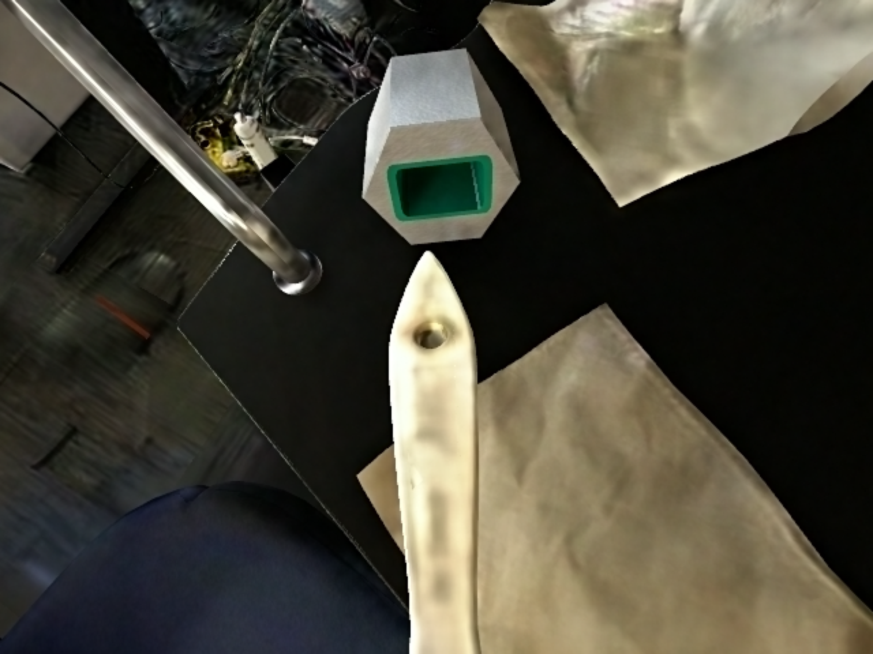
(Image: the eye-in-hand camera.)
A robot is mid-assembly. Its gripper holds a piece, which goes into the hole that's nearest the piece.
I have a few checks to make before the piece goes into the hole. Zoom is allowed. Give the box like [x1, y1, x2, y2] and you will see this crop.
[160, 30, 670, 540]
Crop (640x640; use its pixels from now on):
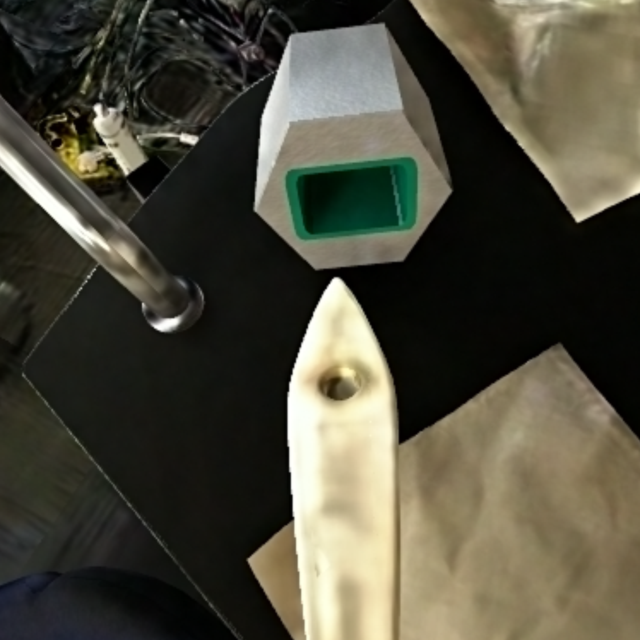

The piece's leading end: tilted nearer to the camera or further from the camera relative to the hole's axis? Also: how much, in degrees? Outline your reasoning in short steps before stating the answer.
If it were straight, the piece would be seen about 45° from end-on
It's seen about 47° from end-on
Its rear end leans 47 - 45 = 2° further from the camera, so its leading end points nearer to the camera
Final answer: 2 deg nearer

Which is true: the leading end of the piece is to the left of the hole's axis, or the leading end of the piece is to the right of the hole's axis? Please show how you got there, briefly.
Leading end at (338, 293), hole at (353, 201)
Gap along the axis ≈ 21.6 mm
Pushed straight in, it lands at (335, 233)
Its miss has a component of 20.4 px to the left
Scale that way ≈ 3.97 px/mm
Offset = 20.4 / 3.97 = 5.1 mm
Final answer: Left

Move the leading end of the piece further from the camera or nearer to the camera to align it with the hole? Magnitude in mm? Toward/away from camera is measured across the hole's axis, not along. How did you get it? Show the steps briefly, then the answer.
Leading end at (338, 293), hole at (353, 201)
Gap along the axis ≈ 21.6 mm
Pushed straight in, it lands at (335, 233)
Its miss has a component of 30.8 px further from the camera
Scale that way ≈ 3.27 px/mm
Offset = 30.8 / 3.27 = 9.4 mm
Final answer: 9.4 mm nearer
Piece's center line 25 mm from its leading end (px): (343, 381)
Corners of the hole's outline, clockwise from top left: (294, 175), (407, 163), (406, 224), (305, 235)
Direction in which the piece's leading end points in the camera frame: [-0.05, -0.82, 0.57]
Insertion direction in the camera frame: [-0.05, -0.81, 0.59]
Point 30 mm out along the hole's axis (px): (361, 289)
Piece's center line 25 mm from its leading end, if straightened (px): (343, 380)
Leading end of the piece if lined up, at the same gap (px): (359, 261)
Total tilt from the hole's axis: 1 deg
